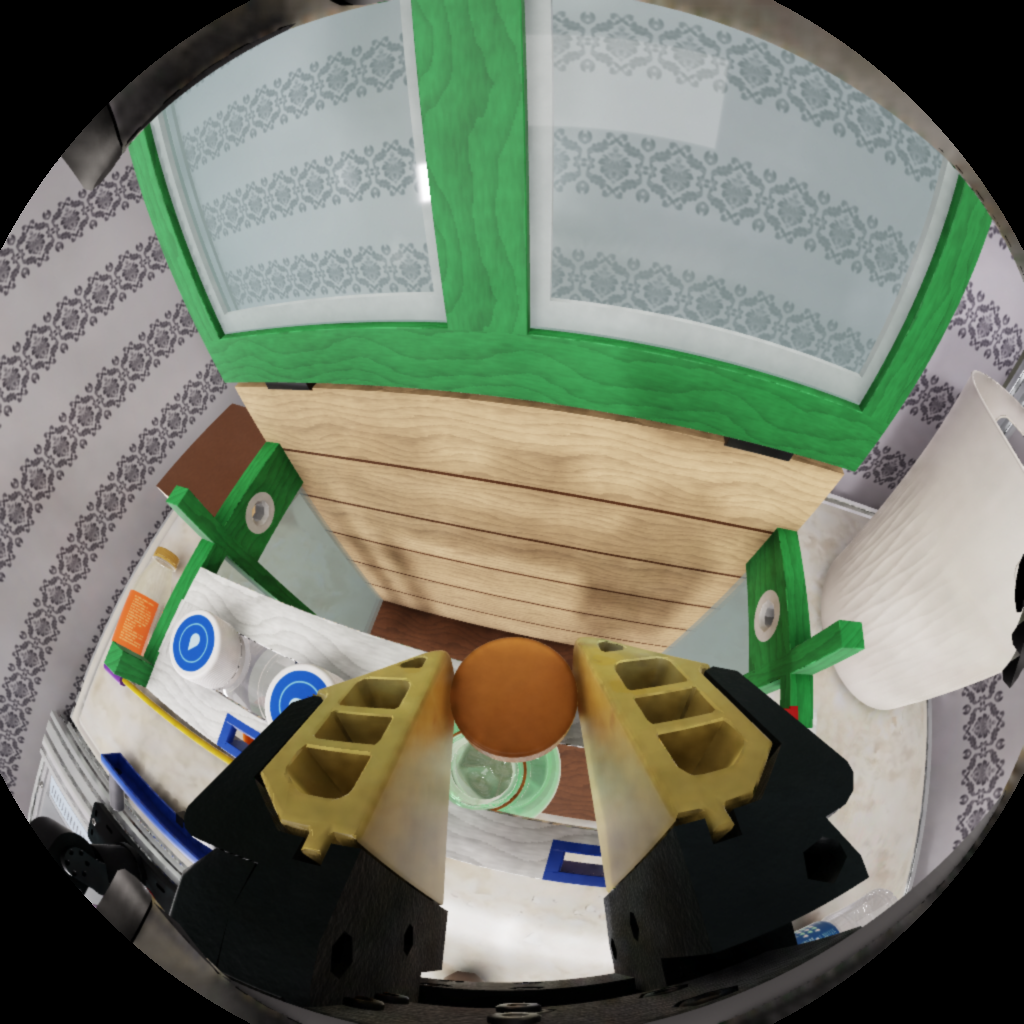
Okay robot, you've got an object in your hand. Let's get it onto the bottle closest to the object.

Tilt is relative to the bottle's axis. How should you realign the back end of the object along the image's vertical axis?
Tilt it down

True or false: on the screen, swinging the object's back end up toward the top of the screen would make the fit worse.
True

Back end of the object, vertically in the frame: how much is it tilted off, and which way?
5°, up

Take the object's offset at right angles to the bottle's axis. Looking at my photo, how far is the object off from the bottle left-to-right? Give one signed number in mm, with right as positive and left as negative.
+12.0 mm

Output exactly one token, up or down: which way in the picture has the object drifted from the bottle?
up

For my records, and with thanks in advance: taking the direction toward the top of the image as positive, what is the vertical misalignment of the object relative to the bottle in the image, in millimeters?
+18.1 mm
